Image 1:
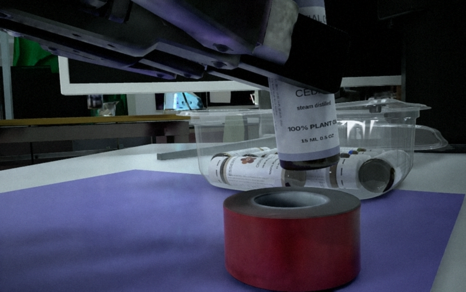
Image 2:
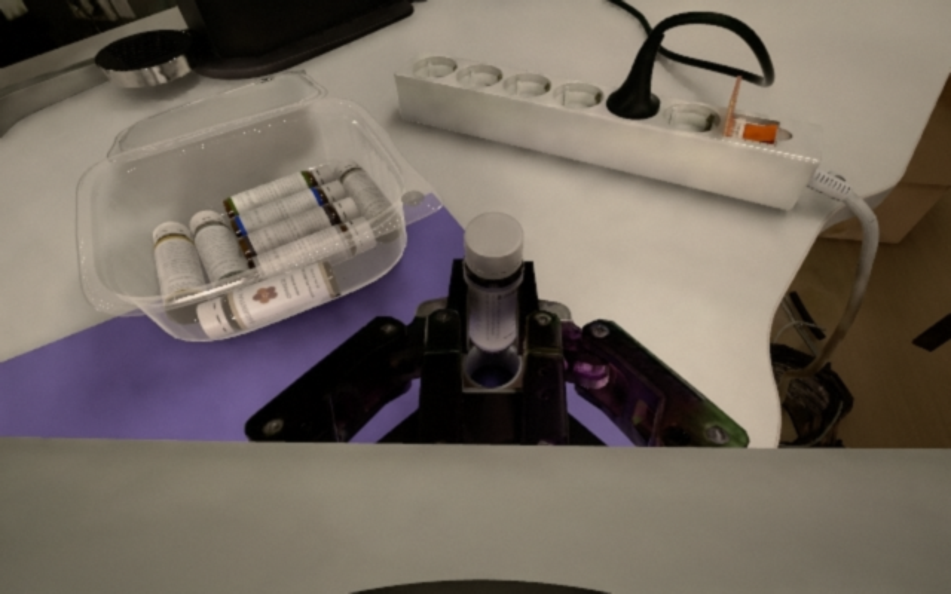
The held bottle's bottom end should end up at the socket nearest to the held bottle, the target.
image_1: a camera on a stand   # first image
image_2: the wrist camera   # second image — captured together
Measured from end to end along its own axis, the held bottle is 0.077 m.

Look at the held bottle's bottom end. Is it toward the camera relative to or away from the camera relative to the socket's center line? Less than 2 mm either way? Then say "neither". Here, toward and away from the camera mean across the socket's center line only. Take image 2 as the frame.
away
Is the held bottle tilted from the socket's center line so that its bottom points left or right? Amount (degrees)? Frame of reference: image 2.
left, 1 deg
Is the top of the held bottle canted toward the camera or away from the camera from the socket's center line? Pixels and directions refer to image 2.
toward
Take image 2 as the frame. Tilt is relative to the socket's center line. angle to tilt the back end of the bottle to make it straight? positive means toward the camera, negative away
-7°
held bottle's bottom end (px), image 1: x=310, y=164
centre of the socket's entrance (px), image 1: x=289, y=199
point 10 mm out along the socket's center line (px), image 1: x=289, y=173
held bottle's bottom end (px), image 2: x=492, y=333
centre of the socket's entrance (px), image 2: x=492, y=363
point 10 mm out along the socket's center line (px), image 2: x=492, y=352
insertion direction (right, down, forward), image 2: [0.04, 0.62, 0.78]
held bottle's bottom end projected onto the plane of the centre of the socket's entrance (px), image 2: x=492, y=347
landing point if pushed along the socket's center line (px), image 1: x=310, y=196
